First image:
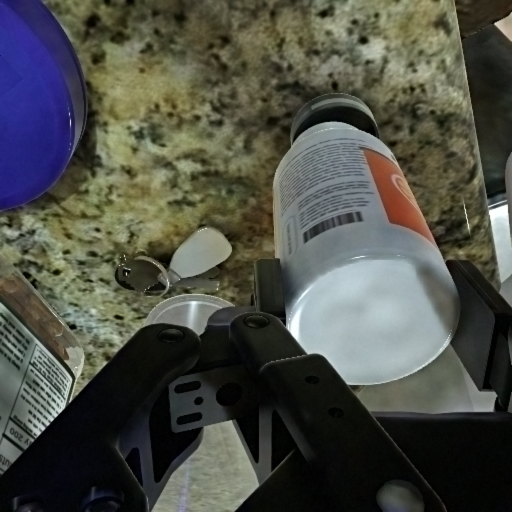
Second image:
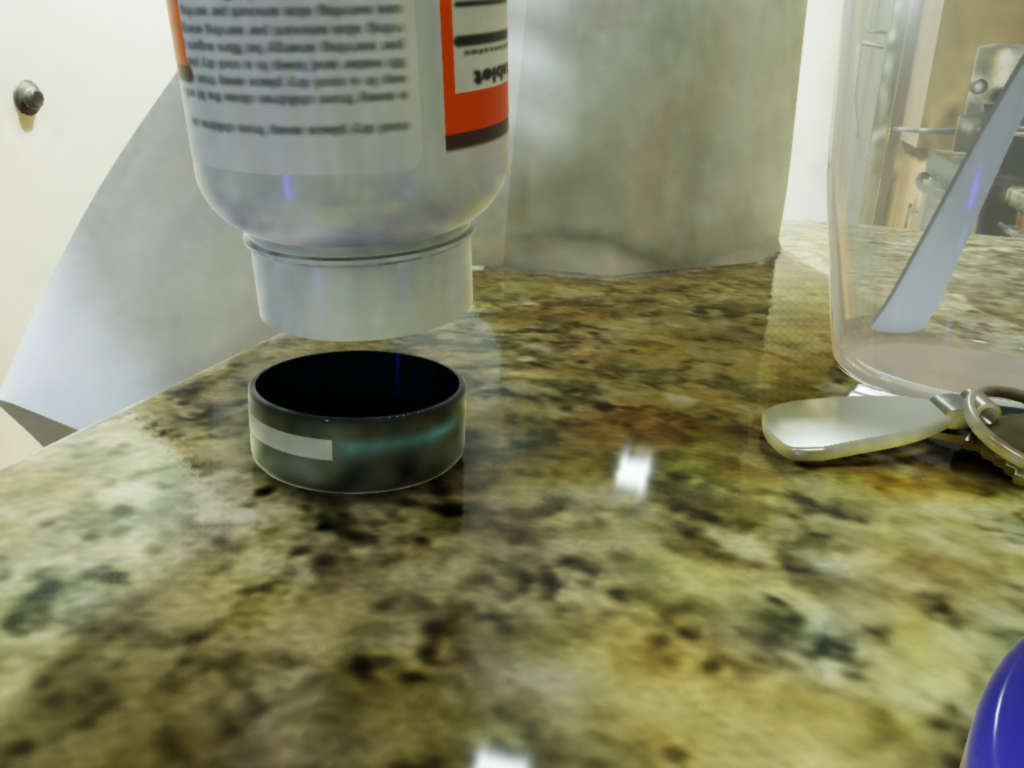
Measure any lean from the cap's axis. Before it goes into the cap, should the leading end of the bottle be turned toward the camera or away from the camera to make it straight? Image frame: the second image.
toward

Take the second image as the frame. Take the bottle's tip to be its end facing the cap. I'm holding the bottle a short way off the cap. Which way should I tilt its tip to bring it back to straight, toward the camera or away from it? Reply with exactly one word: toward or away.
toward

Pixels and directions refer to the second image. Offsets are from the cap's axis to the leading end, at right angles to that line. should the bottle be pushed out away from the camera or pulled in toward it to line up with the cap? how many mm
pushed out away from the camera, 4.7 mm

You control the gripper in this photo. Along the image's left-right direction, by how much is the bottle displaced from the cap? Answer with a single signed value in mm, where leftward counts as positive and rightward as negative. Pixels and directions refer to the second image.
-1.7 mm

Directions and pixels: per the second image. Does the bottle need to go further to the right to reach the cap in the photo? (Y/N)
N

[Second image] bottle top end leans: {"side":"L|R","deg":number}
{"side":"L","deg":4}
